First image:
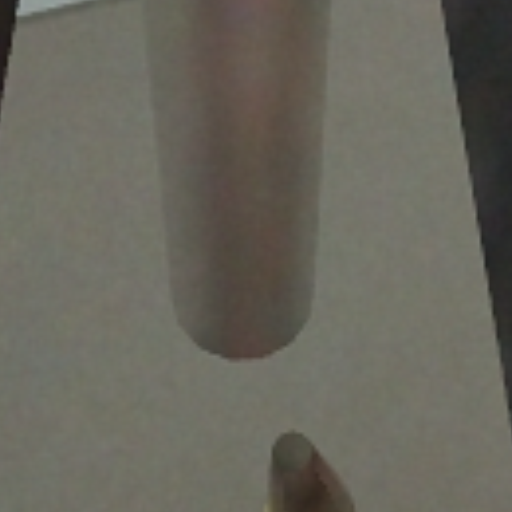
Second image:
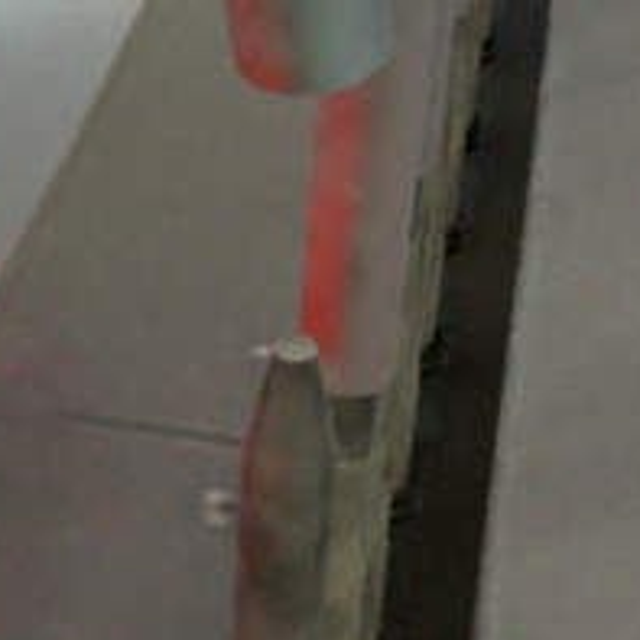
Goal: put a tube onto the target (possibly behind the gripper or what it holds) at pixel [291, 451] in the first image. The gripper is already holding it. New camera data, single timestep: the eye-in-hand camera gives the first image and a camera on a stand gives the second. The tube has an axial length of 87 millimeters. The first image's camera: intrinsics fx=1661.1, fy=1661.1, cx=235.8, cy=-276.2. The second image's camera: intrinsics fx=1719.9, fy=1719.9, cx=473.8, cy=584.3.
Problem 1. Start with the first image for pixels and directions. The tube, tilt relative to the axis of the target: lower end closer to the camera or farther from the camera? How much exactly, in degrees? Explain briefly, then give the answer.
If it were straight, the tube would be seen about 33° from end-on
It's seen about 23° from end-on
Its tail end leans 33 - 23 = 10° closer to the camera, so its lower end points farther from the camera
Answer: 10° farther
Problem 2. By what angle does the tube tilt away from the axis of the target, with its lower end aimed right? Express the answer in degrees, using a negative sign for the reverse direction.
-6
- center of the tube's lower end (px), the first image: (242, 289)
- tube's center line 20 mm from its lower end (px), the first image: (240, 178)
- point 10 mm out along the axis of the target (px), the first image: (275, 398)
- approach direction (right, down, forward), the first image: [0.17, 0.76, 0.63]
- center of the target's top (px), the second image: (295, 347)
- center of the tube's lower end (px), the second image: (312, 48)
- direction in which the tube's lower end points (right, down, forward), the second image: [0.07, 0.63, 0.77]
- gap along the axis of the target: 28.0 mm
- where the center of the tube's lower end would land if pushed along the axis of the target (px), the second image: (294, 347)
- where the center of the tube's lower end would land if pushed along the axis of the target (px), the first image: (291, 452)
